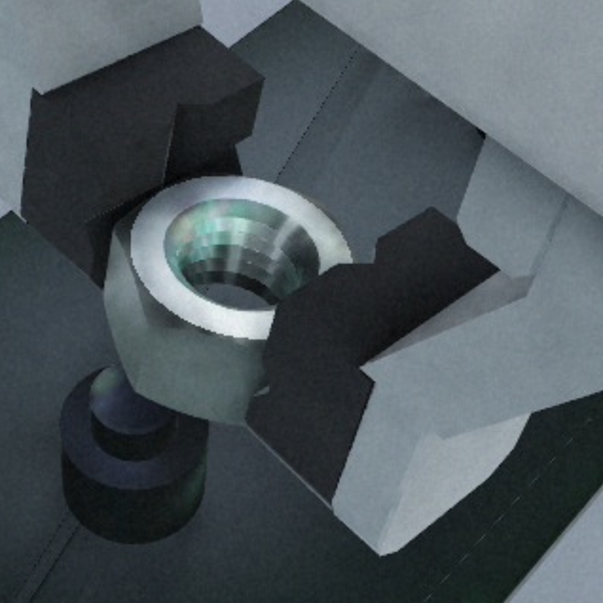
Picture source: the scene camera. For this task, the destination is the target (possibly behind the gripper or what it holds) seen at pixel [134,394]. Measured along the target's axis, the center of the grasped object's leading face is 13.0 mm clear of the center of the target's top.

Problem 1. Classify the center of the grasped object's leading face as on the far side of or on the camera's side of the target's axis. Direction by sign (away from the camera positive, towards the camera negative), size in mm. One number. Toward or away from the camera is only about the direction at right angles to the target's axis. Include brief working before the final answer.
Bottom at [222, 335], target at [134, 394]
Gap along the axis ≈ 13.0 mm
Pushed straight on, it lands at [215, 420]
Its miss has a component of 22.8 px towards the camera
Scale that way ≈ 9.1 px/mm
Offset = 22.8 / 9.1 = 2.5 mm
=> -2.5
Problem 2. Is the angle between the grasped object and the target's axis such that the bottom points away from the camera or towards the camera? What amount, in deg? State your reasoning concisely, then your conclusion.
Bottom at [222, 335]
10 mm back along its center line: [241, 254]
If it were straight, that would be at [227, 261]
The difference has a component of 8.5 px away from the camera
At about 9.59 px/mm, that's 8.5 / 9.59 = 0.9 mm
Its top leans asin(0.9 / 10) = 5° that way, so its bottom points towards the camera
=> Towards, 5°
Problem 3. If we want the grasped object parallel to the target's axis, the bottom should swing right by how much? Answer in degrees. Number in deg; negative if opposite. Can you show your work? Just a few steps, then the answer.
Bottom at [222, 335]
10 mm back along its center line: [241, 254]
If it were straight, that would be at [227, 261]
The difference has a component of 13.5 px right
At about 12.4 px/mm, that's 13.5 / 12.4 = 1.1 mm
Its top leans asin(1.1 / 10) = 6° that way, so its bottom points left
=> 6
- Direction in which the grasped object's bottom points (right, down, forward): [-0.12, 0.73, 0.67]
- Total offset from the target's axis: 8.0 mm
